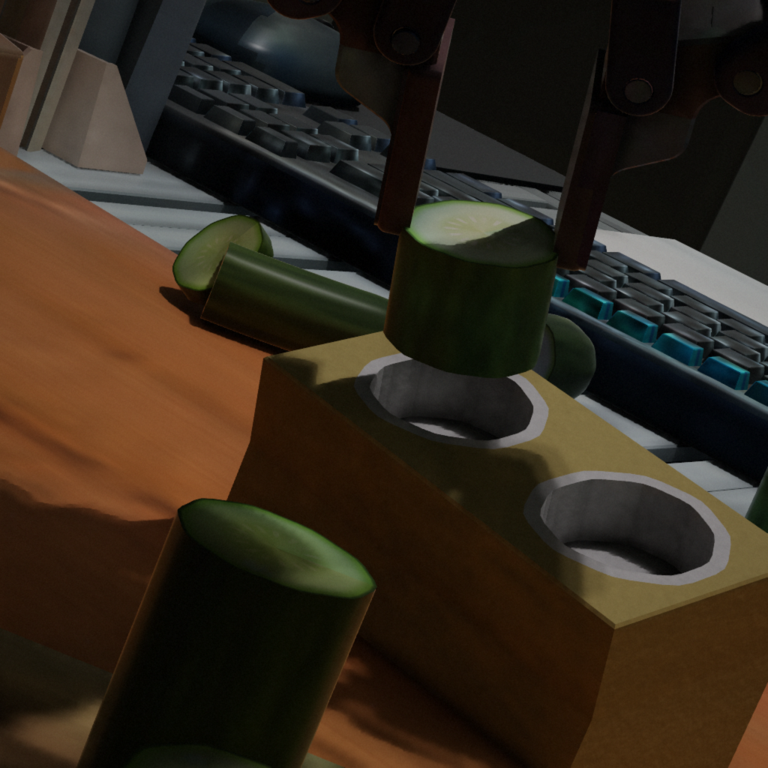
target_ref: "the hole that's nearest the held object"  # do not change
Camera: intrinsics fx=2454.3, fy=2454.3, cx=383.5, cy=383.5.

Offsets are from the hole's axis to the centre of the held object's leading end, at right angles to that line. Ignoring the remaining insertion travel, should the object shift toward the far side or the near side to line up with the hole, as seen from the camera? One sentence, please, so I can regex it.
It should shift toward the far side.
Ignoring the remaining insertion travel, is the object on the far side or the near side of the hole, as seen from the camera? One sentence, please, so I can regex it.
It is on the near side.
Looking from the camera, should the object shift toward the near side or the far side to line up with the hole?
Far side
